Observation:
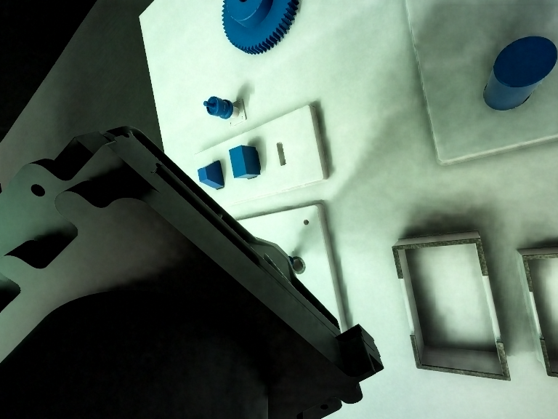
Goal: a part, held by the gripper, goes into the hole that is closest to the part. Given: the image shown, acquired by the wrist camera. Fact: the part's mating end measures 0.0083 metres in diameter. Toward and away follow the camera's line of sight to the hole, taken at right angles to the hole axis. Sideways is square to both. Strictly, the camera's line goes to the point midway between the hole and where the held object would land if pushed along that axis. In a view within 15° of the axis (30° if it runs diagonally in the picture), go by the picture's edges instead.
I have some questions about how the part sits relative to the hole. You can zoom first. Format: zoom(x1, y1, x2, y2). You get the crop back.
zoom(240, 210, 340, 310)
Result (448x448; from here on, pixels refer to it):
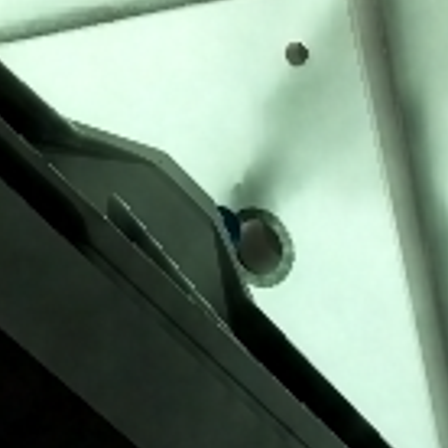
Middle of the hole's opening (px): (258, 247)
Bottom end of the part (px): (217, 231)
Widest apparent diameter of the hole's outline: 58 px
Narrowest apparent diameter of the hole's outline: 47 px
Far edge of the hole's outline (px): (237, 258)
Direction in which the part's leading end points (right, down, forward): [0.44, 0.17, 0.88]
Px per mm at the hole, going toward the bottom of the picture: 6.5
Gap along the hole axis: 4 mm
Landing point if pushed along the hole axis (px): (231, 224)
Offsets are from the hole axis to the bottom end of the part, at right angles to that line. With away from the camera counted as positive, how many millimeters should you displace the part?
-3 mm
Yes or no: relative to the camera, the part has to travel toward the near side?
Yes
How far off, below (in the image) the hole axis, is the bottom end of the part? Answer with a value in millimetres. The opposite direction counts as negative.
-5
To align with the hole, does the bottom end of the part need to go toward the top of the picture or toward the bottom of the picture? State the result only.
Down
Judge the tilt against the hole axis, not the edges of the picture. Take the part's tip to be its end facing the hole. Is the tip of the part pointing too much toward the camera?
No
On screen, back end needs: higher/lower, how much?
Lower, 10°
